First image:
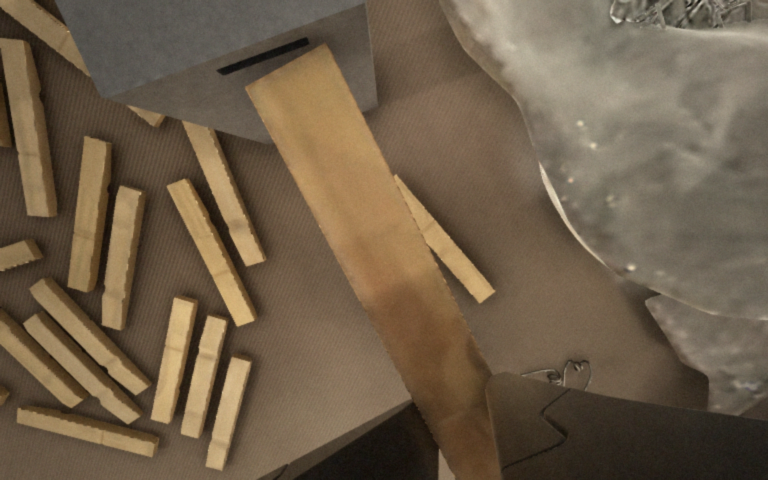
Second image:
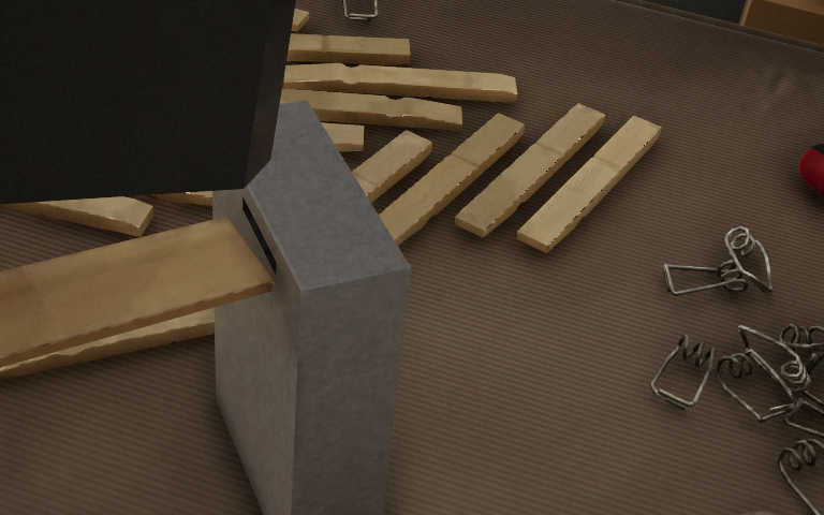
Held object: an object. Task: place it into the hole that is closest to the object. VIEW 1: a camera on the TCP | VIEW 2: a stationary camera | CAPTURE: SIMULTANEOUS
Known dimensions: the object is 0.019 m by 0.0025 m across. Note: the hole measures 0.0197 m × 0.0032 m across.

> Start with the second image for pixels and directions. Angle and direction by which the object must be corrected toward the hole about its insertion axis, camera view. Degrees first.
3° counterclockwise
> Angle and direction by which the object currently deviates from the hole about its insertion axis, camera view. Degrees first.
3° clockwise
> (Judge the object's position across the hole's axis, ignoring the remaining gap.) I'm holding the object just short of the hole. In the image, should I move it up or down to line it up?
up
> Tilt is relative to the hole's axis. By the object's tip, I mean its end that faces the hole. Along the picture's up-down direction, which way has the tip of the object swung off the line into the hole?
Upward
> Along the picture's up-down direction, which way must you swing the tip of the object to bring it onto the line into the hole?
Downward
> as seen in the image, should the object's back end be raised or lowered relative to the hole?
it should be raised.
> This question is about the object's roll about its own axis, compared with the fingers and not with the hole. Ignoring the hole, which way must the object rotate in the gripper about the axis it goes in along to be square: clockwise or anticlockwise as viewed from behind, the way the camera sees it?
anticlockwise
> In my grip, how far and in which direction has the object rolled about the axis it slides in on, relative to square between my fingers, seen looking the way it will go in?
13° clockwise
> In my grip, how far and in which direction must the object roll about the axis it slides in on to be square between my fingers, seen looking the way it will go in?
13° counterclockwise
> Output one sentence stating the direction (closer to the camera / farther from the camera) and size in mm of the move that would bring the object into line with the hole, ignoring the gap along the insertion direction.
Move it 2.5 mm farther from the camera.
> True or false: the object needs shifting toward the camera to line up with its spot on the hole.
False
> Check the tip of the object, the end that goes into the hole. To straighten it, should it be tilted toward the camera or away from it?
Toward the camera
